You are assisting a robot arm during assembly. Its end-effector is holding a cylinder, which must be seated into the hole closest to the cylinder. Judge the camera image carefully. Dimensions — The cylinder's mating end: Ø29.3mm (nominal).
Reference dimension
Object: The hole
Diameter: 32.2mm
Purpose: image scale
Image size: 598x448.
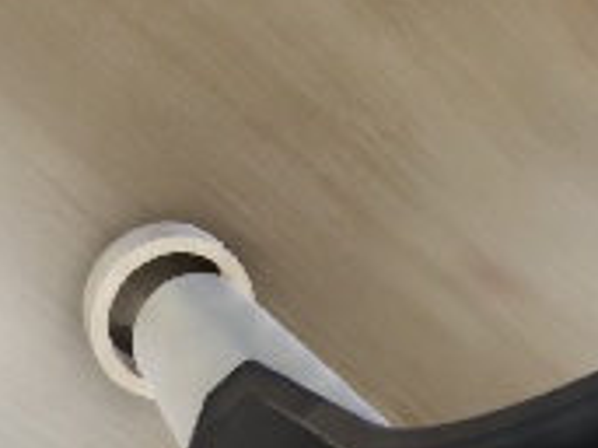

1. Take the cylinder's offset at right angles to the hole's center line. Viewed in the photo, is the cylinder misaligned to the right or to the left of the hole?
Right
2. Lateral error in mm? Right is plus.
1.9 mm
